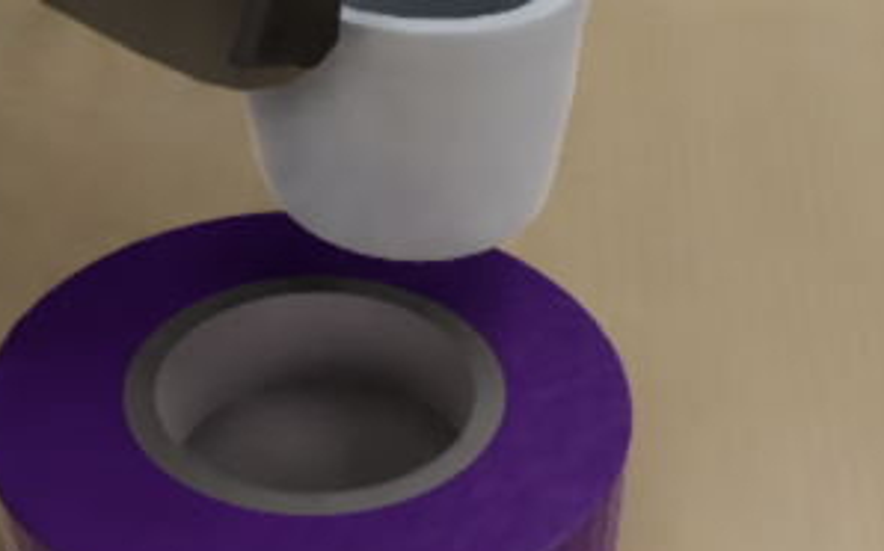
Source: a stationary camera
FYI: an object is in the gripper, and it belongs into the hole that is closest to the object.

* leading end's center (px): [408, 184]
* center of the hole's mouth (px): [319, 386]
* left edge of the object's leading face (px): [263, 179]
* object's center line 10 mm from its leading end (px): [408, 83]
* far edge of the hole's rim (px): [318, 292]
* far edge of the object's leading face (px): [402, 109]
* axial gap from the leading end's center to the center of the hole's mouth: 16 mm
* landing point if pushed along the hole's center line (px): [411, 321]
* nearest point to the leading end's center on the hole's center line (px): [308, 245]
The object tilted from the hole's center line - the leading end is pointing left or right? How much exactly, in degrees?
1 degree left
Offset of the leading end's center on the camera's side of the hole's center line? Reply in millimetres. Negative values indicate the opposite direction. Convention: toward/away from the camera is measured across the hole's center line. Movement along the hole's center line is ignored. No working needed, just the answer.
-10
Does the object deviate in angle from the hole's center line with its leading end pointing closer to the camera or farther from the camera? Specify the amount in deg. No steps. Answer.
1 degree farther
